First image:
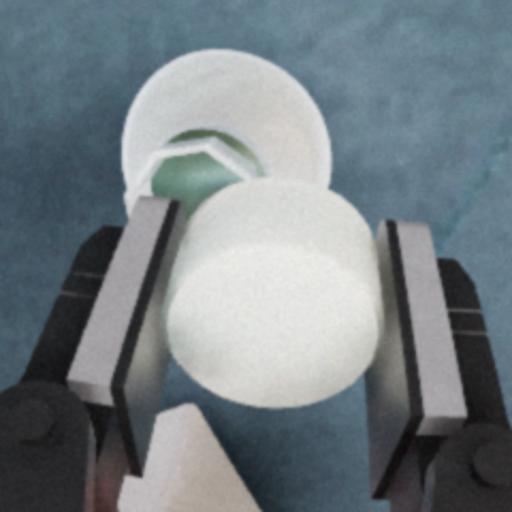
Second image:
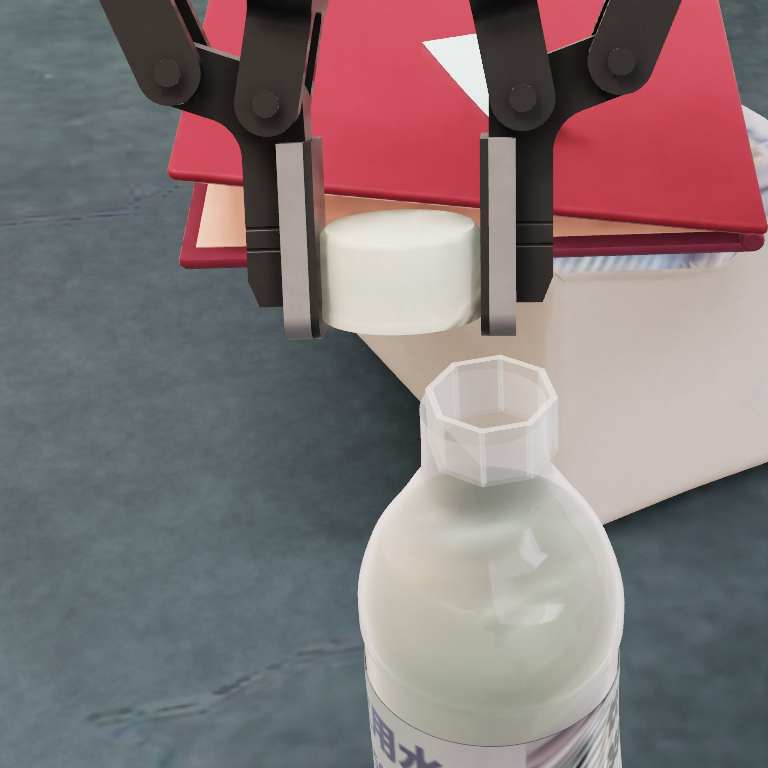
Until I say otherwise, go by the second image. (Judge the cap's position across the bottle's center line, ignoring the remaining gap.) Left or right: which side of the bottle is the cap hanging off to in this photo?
left

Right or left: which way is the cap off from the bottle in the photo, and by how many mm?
Left, 16 mm

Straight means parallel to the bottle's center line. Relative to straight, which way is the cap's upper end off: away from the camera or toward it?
Its upper end is off away from the camera.

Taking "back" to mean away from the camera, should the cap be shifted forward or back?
forward

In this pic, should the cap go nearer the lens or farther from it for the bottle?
Nearer
